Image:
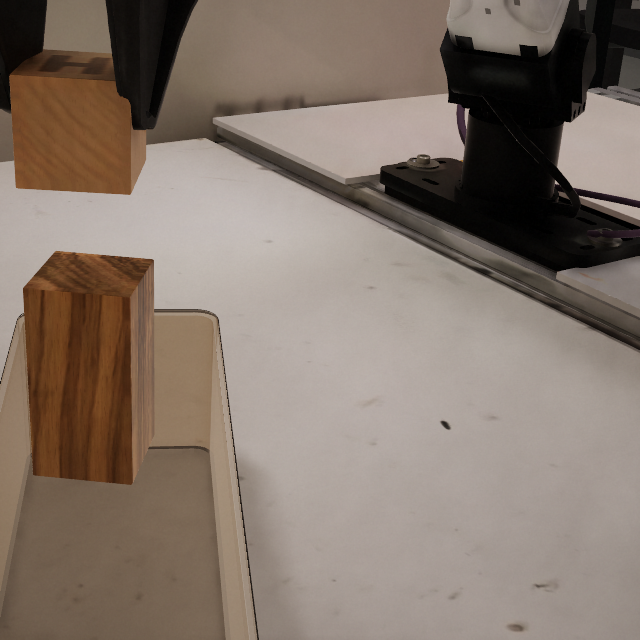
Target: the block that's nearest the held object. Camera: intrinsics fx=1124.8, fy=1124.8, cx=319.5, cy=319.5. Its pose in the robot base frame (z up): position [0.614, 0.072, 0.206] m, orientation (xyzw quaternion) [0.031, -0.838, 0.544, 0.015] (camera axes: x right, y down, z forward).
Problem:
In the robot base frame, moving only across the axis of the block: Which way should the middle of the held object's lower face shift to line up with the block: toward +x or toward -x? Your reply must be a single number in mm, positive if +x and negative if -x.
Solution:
-1
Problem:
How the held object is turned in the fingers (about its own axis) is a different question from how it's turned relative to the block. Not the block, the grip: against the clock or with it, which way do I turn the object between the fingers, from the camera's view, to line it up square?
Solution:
with
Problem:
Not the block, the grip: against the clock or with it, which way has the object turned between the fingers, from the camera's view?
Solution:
against
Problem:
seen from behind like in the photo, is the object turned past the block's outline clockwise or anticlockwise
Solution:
anticlockwise
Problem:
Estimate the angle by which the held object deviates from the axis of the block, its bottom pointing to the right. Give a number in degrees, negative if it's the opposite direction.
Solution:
0
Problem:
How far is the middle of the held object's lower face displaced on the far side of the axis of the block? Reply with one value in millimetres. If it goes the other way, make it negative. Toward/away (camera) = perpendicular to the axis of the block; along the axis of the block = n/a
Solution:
1
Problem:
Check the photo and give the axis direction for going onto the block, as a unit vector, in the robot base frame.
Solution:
[0.00, 0.00, -1.00]
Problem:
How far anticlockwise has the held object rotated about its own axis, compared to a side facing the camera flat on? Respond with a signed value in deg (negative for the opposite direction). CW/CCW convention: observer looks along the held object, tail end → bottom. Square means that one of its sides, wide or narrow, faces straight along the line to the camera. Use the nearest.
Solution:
-11
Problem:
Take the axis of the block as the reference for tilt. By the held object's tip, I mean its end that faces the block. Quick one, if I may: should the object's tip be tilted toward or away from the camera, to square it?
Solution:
Toward
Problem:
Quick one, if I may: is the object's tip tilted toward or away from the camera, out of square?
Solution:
Away
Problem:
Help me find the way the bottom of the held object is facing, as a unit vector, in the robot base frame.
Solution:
[0.00, -0.03, -1.00]
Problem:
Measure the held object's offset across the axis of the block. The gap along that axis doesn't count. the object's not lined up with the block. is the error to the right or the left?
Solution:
to the left
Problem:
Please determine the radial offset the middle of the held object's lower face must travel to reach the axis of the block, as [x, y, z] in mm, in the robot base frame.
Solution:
[-1.4, 0.8, 0.0]
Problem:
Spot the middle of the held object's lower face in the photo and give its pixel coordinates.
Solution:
(83, 174)
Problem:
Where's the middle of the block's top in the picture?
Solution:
(90, 272)
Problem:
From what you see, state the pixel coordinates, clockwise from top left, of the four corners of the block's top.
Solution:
(54, 249), (155, 258), (130, 297), (21, 287)
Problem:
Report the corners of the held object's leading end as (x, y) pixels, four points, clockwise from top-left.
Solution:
(40, 154), (146, 160), (131, 195), (15, 189)
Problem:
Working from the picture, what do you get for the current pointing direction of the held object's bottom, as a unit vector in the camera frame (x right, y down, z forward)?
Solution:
[-0.06, 0.90, 0.43]
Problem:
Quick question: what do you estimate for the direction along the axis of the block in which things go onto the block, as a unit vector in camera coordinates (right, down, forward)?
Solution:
[-0.06, 0.91, 0.41]
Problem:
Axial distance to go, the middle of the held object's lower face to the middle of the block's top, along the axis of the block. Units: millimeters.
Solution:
28 mm
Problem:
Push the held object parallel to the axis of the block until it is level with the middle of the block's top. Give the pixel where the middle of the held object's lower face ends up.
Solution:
(86, 271)
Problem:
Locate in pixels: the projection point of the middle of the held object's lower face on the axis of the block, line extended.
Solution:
(88, 175)
